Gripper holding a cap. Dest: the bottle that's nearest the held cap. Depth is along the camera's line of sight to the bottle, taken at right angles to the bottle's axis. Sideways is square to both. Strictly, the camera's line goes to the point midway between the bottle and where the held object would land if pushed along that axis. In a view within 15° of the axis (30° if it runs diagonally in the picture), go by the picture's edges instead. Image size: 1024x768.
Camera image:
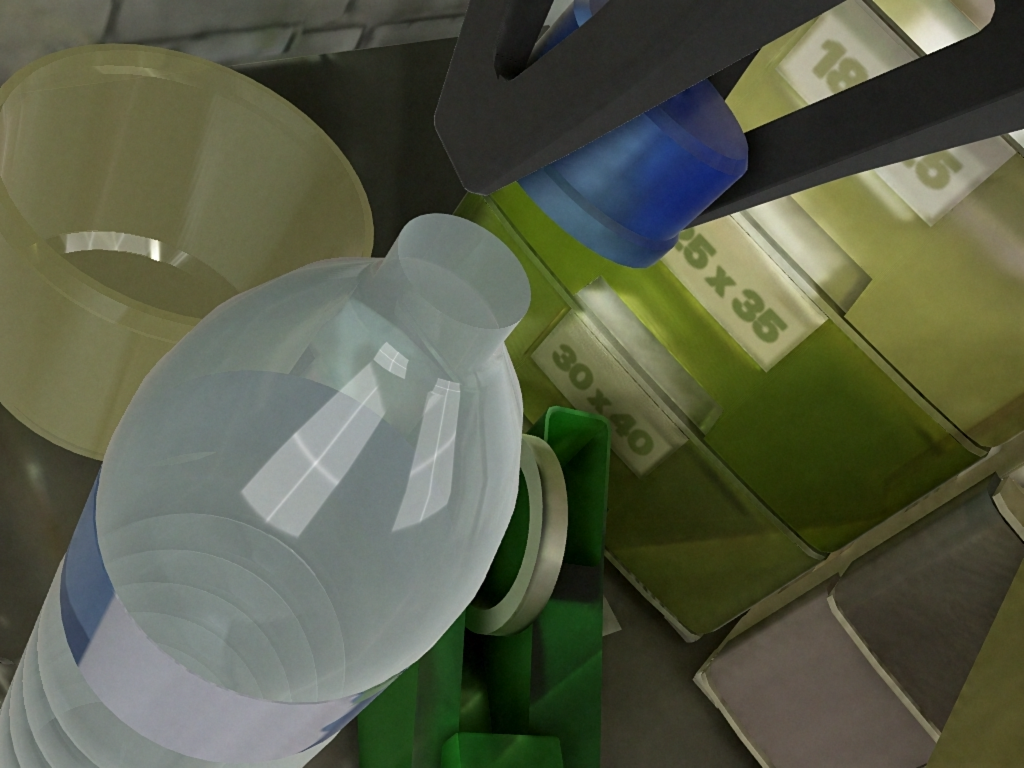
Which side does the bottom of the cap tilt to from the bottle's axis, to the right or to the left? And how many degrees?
left, 8°
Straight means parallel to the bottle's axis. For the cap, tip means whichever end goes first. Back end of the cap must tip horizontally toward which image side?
Left
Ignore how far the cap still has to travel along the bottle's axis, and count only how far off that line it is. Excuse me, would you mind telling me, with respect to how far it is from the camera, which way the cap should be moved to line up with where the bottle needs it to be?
Farther from the camera
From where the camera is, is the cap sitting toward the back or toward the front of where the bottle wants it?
front
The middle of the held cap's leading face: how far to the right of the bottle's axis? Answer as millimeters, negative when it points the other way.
5
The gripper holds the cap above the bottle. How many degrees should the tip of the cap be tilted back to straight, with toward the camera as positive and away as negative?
-10°
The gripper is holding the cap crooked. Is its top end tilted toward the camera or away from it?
away
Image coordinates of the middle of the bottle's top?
x=466, y=269
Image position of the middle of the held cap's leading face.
x=574, y=174
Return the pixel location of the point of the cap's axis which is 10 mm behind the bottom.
x=621, y=127
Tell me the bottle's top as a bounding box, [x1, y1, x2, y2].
[397, 214, 530, 328]
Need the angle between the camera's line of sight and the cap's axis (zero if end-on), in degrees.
69°
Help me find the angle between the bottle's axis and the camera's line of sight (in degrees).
51°
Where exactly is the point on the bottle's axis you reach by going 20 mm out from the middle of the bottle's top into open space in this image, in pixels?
x=521, y=190
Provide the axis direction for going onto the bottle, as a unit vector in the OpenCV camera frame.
[-0.48, 0.57, 0.67]
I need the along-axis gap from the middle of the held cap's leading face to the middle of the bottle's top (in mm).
33 mm
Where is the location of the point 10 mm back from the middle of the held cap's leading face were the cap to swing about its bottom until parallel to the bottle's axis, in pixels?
x=611, y=124
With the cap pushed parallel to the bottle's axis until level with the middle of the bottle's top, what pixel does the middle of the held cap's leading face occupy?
x=472, y=313
